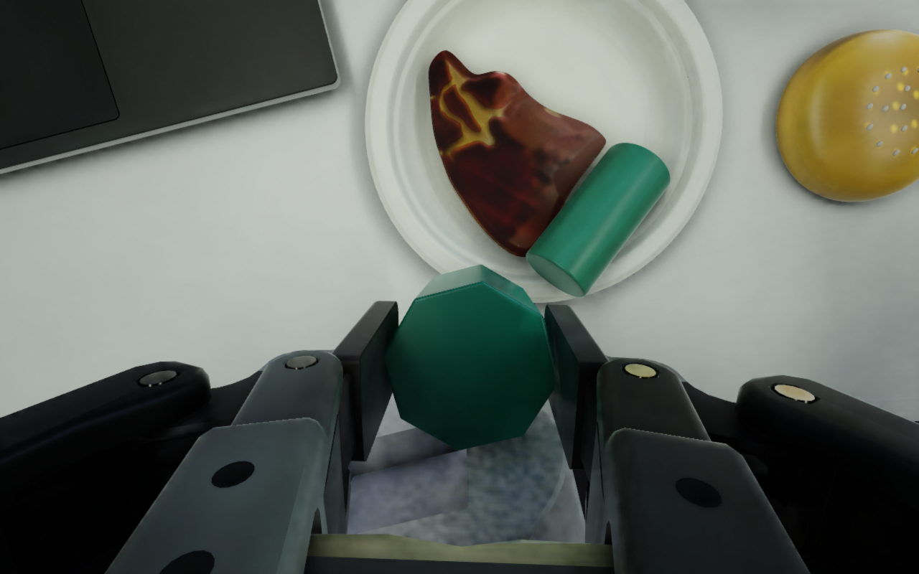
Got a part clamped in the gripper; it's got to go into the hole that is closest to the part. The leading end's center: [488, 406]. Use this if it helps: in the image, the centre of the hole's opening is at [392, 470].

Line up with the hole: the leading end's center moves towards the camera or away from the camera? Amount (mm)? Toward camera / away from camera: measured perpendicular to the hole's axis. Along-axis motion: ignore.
5.2 mm towards
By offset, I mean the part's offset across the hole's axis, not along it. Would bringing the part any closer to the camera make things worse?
No
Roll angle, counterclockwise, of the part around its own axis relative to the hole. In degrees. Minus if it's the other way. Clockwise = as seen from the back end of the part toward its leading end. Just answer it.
-2
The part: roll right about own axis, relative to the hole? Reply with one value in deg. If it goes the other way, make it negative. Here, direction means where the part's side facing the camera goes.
-2
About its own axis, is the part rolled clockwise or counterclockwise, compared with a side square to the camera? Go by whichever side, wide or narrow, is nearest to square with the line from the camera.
clockwise
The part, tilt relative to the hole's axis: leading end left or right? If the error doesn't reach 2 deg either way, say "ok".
ok
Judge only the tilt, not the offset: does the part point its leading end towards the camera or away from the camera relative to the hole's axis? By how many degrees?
1 deg away
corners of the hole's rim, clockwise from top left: [343, 445], [466, 415], [467, 507], [283, 550]
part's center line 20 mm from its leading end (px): [470, 339]
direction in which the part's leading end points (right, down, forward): [0.26, 0.96, 0.14]
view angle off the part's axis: 65 deg
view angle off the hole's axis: 62 deg
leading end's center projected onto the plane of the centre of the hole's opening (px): [493, 425]
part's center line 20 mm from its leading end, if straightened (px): [470, 339]
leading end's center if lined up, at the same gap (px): [386, 449]
